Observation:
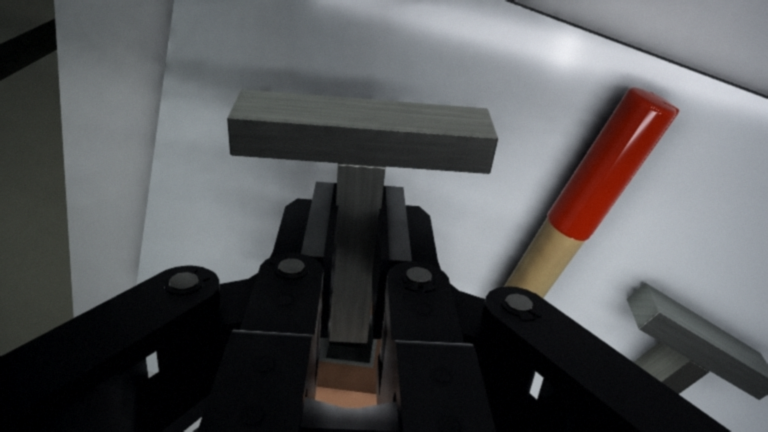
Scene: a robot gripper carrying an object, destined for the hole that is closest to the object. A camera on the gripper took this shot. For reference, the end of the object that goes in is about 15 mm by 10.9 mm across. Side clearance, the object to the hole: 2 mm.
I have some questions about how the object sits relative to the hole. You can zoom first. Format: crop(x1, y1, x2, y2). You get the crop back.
crop(220, 150, 470, 400)
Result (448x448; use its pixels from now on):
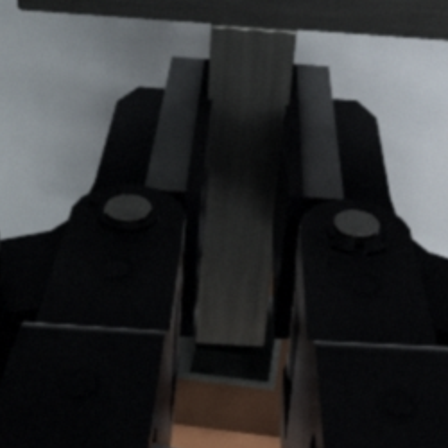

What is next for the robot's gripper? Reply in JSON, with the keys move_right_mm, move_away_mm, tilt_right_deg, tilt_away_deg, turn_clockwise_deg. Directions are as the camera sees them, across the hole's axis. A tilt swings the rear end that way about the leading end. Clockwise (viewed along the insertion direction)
{"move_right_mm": 0.1, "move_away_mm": 0.2, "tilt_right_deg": -1, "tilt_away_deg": 4, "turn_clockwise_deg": 6}

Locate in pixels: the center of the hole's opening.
(231, 335)

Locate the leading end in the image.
(231, 311)

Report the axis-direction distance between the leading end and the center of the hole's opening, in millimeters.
6

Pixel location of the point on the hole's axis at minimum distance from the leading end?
(232, 310)

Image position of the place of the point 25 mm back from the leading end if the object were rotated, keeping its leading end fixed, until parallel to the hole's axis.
(239, 189)

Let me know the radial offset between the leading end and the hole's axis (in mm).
0
